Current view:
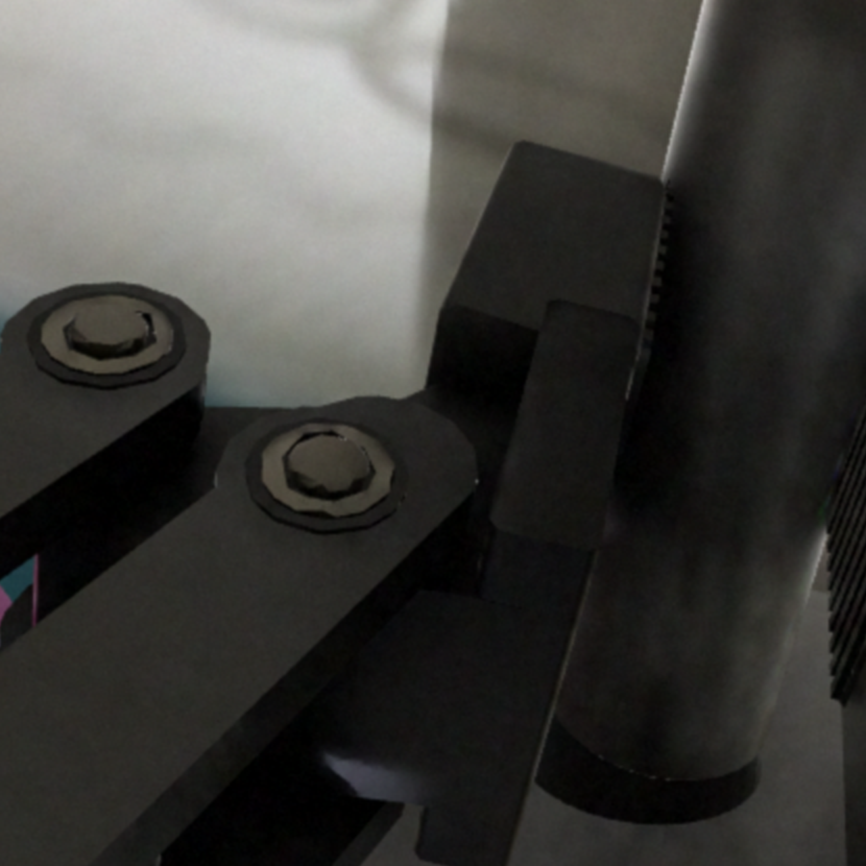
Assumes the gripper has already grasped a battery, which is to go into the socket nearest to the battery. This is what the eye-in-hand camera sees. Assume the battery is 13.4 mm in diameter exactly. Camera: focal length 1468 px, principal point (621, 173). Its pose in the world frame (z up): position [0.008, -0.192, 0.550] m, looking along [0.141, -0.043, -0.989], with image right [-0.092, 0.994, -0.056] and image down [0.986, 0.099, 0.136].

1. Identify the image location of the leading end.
(654, 703)
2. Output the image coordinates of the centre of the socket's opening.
(639, 753)
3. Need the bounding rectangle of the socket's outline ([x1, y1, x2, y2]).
[517, 692, 761, 824]
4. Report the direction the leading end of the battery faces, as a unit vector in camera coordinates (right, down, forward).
[-0.21, 0.93, 0.30]
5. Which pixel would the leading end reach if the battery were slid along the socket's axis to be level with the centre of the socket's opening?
(649, 753)
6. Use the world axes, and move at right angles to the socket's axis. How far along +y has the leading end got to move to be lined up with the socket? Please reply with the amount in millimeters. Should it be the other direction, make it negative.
-0.6
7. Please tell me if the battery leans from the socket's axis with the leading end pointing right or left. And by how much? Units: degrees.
8° left
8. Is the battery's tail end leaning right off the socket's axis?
Yes
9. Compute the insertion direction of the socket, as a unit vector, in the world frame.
[1.00, 0.00, 0.00]
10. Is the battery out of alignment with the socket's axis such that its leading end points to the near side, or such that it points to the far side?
Far side
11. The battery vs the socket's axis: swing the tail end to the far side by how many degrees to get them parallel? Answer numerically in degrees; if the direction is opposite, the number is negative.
9
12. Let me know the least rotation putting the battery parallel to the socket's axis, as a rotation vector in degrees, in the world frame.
[0, -9, 8]
